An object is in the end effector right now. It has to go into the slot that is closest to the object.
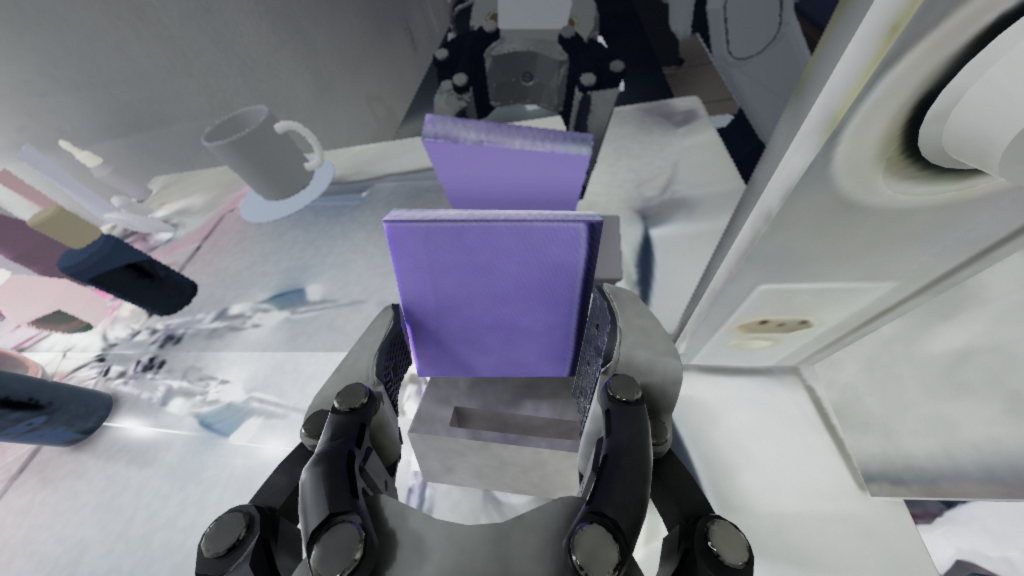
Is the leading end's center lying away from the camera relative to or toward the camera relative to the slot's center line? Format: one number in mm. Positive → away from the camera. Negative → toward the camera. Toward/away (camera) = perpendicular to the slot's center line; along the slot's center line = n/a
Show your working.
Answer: Leading end at (498, 369), slot at (521, 423)
Gap along the axis ≈ 34.1 mm
Pushed straight in, it lands at (499, 411)
Its miss has a component of 12.7 px away from the camera
Scale that way ≈ 1.73 px/mm
Offset = 12.7 / 1.73 = 7.3 mm
So: +7.3
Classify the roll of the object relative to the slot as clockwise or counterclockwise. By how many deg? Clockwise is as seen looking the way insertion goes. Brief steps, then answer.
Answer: Across its leading end, its midline runs from (420, 369) to (575, 370)
Matched to the slot, that would run from (423, 362) to (576, 377)
So it's rolled about 7° counterclockwise
So: counterclockwise, 7 degrees
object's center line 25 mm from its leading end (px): (497, 331)
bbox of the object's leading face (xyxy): [419, 361, 575, 378]
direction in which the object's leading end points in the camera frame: [-0.01, 0.81, 0.58]
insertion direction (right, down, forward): [0.00, 0.81, 0.59]
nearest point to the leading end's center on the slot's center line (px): (522, 382)
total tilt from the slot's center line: 1 degree
